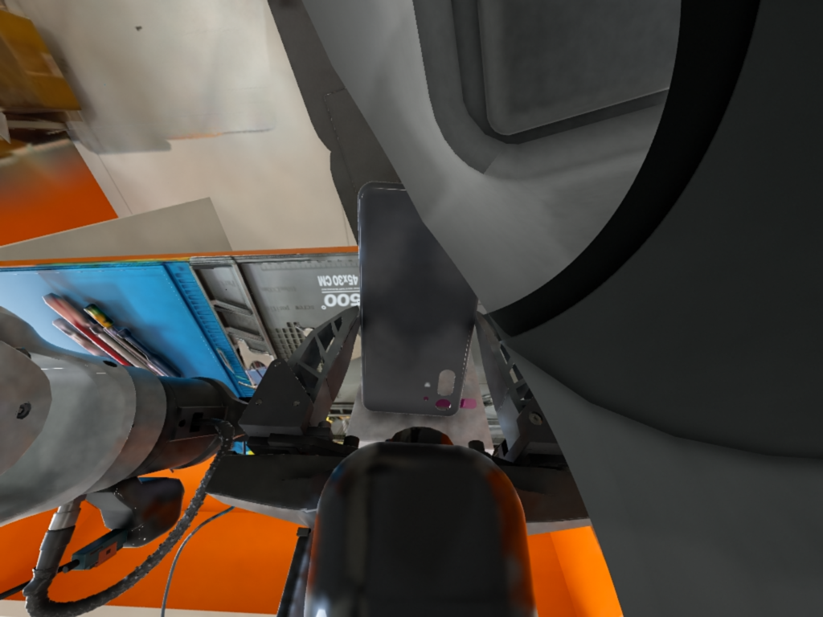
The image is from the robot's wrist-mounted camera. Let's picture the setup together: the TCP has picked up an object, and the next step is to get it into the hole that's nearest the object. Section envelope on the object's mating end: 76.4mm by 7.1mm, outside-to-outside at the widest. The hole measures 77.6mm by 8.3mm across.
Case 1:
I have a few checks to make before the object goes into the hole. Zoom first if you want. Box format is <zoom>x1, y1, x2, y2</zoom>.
<zoom>230, 160, 540, 470</zoom>
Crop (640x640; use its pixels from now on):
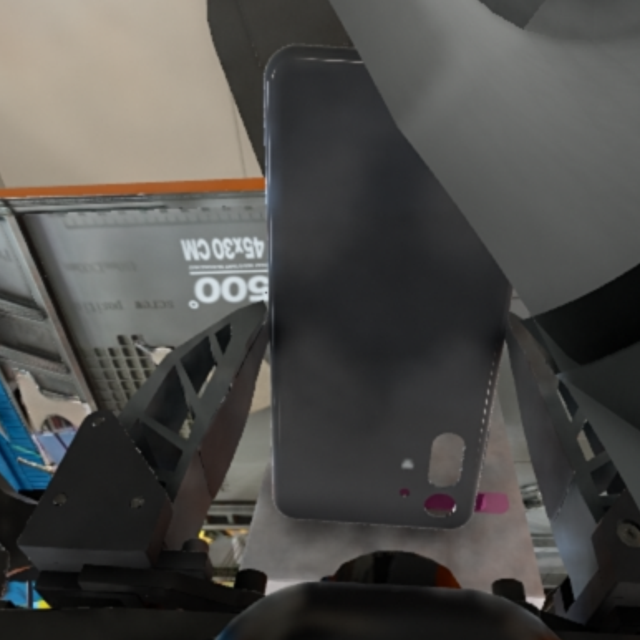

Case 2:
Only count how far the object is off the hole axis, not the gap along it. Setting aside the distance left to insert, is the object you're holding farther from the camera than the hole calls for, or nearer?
Nearer

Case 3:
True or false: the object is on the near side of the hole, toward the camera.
True

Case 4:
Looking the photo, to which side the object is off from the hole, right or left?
Left

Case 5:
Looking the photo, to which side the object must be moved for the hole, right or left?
Right

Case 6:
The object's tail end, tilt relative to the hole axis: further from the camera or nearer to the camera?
further

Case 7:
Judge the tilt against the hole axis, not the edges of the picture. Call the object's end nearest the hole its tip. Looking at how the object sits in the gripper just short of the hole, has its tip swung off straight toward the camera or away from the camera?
Its tip has swung 7.6° toward the camera.

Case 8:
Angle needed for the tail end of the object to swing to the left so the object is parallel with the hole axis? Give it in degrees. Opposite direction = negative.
0.0
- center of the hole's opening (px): (391, 496)
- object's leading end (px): (371, 521)
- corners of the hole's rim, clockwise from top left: (299, 482), (484, 494), (487, 510), (296, 498)
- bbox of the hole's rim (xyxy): [296, 482, 487, 510]
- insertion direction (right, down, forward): [-0.05, 0.85, 0.53]
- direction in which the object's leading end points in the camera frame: [-0.06, 0.91, 0.41]
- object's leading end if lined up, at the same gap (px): (392, 492)
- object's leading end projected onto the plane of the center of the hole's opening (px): (371, 525)
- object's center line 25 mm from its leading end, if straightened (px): (375, 477)
